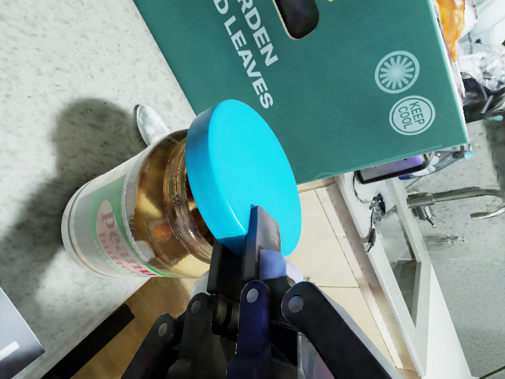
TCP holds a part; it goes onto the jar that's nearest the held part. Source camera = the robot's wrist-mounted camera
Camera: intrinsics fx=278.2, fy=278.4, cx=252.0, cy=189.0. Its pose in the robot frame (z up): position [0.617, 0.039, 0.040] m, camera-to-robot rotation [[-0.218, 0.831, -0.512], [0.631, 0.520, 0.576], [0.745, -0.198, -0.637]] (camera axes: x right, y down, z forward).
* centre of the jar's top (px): (237, 191)
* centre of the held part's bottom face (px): (242, 183)
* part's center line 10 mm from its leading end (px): (256, 178)
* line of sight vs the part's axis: 60°
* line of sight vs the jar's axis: 47°
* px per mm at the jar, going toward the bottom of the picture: 1.5
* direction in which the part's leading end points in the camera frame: [-0.82, 0.32, 0.47]
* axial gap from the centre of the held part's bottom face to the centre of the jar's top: 0.0115 m
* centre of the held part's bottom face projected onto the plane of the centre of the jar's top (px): (229, 187)
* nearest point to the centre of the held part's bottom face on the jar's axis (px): (251, 187)
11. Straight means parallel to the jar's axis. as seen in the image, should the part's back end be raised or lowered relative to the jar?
it should be lowered.
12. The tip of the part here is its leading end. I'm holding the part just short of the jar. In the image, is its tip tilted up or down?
Down
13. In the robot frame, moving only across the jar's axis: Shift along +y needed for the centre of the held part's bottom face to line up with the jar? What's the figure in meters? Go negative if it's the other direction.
0.0073
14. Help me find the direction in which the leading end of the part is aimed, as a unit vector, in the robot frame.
[0.20, -0.08, -0.98]
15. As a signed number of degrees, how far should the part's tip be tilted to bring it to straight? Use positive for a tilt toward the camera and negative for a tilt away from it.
-11°
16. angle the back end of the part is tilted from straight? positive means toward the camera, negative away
-11°
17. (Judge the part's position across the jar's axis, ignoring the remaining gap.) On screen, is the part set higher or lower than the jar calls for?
higher
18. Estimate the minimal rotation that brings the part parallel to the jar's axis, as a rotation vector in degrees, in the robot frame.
[5, 11, 0]
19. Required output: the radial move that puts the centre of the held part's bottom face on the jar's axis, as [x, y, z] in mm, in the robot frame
[-1.9, 7.3, 0.0]
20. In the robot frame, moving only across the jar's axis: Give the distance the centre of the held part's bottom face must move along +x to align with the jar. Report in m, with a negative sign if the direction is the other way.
-0.0019
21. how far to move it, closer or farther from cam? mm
farther, 6.6 mm
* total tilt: 12°
